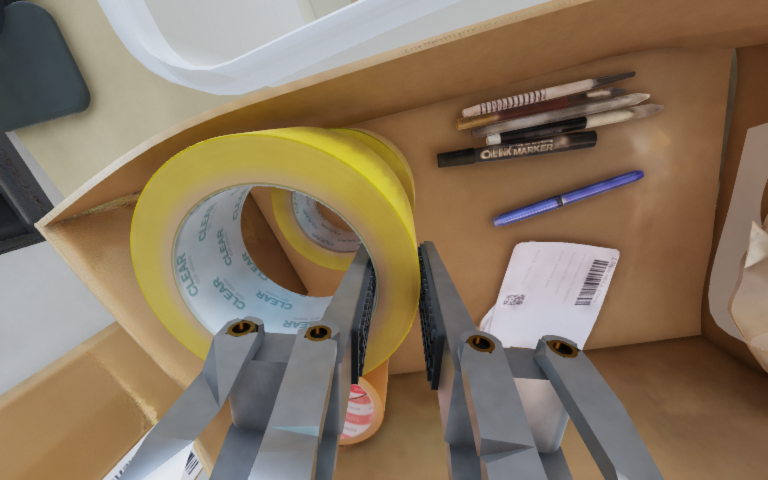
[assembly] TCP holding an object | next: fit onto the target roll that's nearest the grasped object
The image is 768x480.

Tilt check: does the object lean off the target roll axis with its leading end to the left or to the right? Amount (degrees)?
left, 3°

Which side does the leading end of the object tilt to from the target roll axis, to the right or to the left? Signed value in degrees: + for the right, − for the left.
-3

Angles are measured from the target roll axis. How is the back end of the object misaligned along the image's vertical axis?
Tilted down

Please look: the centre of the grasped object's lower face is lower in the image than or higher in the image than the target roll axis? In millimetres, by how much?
higher, 1.2 mm

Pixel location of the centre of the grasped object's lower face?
(314, 232)

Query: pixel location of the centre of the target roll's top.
(341, 205)

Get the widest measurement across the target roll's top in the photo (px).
149 px

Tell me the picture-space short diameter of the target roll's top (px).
138 px

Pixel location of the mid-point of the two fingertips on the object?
(397, 261)

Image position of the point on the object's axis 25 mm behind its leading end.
(302, 250)

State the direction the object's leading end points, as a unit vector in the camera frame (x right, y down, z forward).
[0.05, -0.39, 0.92]

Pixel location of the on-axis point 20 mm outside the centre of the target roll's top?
(335, 211)

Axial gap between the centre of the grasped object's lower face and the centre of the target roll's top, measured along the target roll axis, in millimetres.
Can't tell exactly at this size: probably 55 to 81 mm. A closer look would settle it.

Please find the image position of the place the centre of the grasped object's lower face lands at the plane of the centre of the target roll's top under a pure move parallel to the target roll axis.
(342, 204)
